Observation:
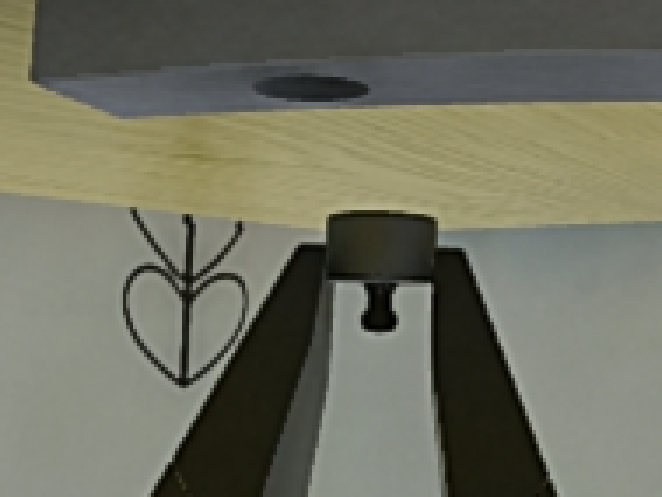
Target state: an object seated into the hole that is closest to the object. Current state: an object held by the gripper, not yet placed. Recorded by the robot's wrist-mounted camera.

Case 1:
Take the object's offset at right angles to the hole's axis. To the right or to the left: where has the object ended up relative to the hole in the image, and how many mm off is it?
To the right, 10 mm

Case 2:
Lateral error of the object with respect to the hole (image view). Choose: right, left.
Right
